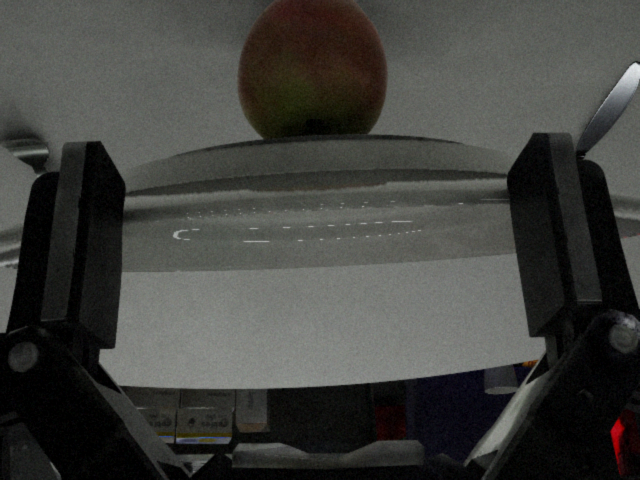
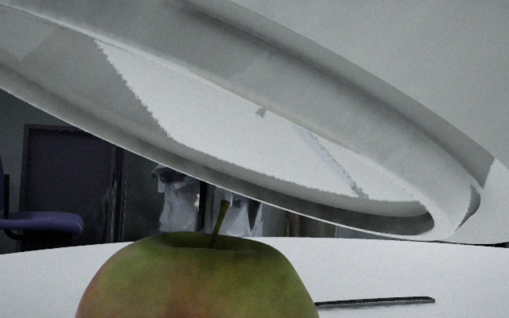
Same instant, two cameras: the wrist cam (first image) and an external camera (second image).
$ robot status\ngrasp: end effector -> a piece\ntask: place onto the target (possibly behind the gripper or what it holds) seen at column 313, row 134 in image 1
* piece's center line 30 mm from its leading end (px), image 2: [225, 51]
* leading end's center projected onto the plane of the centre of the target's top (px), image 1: [312, 124]
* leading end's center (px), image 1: [315, 177]
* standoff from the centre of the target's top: 26 mm
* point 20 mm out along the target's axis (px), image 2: [209, 171]
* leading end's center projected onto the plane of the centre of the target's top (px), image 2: [178, 243]

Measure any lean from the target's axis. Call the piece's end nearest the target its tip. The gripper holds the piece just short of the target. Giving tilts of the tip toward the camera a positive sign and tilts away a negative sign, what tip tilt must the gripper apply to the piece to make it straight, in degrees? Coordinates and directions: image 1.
-20°

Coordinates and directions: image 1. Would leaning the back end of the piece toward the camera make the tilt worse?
No
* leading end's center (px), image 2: [184, 148]
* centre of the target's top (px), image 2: [205, 243]

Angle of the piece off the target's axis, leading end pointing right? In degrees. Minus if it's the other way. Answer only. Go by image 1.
0
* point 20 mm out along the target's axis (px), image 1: [315, 174]

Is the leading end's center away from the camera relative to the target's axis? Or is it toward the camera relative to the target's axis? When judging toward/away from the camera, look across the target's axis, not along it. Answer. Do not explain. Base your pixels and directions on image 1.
toward

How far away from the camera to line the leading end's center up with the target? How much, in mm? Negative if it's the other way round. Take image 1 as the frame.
+7
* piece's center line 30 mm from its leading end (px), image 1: [319, 250]

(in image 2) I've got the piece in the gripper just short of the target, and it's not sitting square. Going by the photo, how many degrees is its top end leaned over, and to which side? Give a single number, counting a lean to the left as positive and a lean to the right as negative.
-19°

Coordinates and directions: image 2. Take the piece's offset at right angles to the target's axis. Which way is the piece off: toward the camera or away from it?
Toward the camera, 2 mm.

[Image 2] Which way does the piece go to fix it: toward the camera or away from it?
Away from the camera, 2 mm.
